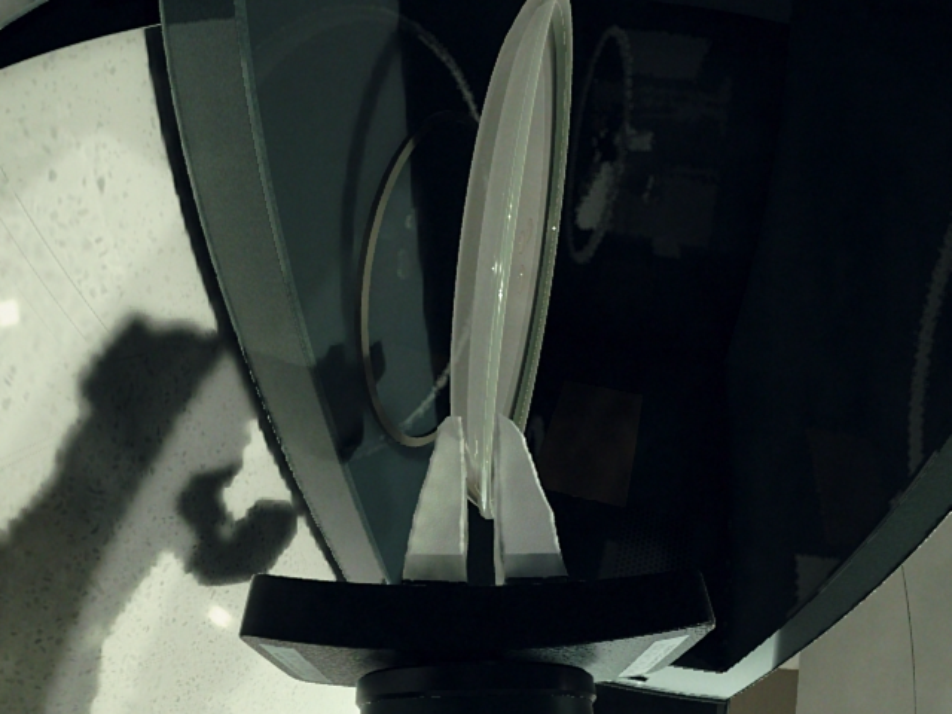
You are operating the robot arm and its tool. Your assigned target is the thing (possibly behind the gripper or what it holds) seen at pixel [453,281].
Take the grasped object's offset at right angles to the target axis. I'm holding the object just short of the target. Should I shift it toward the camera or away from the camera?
I should shift it toward the camera.

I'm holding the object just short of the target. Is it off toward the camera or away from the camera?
It's off away from the camera.

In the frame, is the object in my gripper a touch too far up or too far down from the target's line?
up

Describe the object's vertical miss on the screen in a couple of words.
Too far up

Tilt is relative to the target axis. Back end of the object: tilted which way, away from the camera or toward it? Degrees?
Away from the camera, 8°

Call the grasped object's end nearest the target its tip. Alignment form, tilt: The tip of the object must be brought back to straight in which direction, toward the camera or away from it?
The tip must be brought back 8° away from the camera.

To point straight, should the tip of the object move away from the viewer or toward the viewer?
away
